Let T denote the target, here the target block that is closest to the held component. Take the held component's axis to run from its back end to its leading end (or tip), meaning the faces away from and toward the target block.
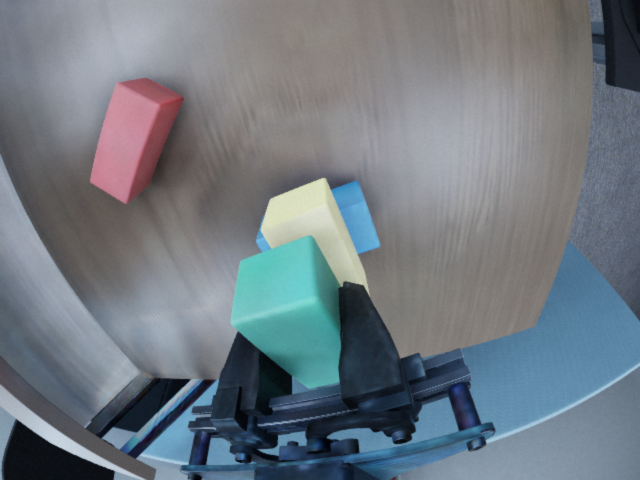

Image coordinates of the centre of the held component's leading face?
[307, 295]
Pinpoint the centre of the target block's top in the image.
[322, 274]
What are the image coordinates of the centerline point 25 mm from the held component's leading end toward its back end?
[310, 345]
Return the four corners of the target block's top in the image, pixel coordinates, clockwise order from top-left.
[258, 229], [327, 203], [373, 309], [317, 325]
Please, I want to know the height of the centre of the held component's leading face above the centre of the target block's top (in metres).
0.0078 m
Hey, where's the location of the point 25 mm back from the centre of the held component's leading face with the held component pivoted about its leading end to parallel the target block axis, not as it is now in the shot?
[306, 342]
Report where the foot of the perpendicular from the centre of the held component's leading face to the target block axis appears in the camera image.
[322, 286]
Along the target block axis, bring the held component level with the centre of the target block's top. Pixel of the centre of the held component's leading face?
[308, 282]
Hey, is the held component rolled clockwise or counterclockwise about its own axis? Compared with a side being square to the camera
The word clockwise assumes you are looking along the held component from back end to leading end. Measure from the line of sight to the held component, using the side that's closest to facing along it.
Counterclockwise
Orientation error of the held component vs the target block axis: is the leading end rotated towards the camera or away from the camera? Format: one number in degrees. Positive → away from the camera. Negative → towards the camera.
-6
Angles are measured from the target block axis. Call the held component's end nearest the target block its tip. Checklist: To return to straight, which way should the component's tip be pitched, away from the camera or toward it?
The tip should be pitched 6° away from the camera.
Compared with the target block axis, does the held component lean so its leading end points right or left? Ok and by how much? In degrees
Left, 4°
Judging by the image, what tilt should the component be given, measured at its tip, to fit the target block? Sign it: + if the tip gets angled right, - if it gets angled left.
4°
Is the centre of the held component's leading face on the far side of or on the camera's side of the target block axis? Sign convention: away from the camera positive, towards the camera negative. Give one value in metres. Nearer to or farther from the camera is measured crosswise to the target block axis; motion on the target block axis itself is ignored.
+0.0048
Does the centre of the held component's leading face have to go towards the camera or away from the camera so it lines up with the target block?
Towards
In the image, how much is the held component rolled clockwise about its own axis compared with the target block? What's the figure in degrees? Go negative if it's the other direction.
0
